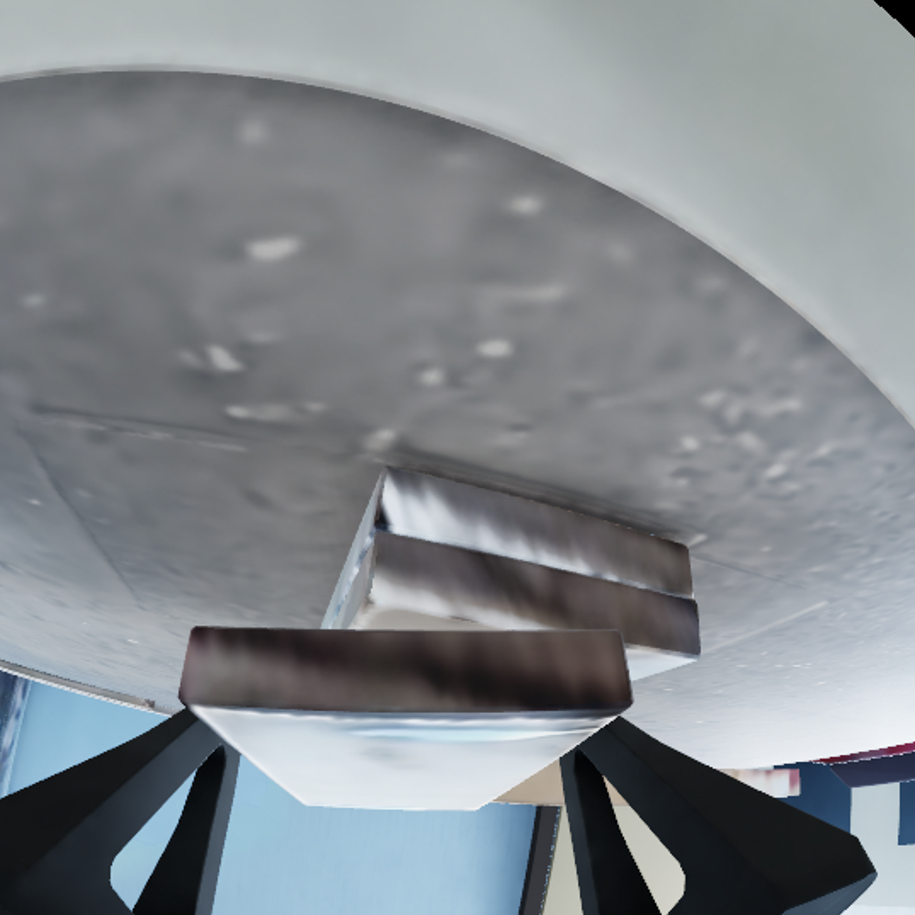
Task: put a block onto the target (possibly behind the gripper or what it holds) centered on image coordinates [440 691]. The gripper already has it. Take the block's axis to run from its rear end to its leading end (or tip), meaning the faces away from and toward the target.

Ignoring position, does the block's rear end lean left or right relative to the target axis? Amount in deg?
Right, 6.2°

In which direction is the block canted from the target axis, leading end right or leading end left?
Left

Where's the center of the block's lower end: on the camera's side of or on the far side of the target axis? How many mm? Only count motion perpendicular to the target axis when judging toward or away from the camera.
Unclear from this view: somewhere between 20.0 mm to the camera's side and 6.0 mm to the camera's side. A closer look or another angle would help.

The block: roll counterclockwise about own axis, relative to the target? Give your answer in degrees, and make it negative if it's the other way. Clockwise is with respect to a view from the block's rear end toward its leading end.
12.2

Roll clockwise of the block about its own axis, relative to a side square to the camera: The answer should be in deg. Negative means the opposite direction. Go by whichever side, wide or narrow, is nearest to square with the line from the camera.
1.0

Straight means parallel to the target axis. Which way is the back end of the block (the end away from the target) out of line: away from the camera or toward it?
Toward it

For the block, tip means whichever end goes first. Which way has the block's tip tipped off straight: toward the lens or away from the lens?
Away from the lens, by 9.2°.
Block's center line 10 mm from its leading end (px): (394, 769)
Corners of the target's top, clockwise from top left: (358, 596), (703, 660), (468, 724), (307, 699)
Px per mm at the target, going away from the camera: 0.5
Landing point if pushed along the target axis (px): (402, 682)
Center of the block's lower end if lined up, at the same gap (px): (434, 743)
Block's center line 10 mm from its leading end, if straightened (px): (391, 769)
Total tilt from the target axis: 11.1°
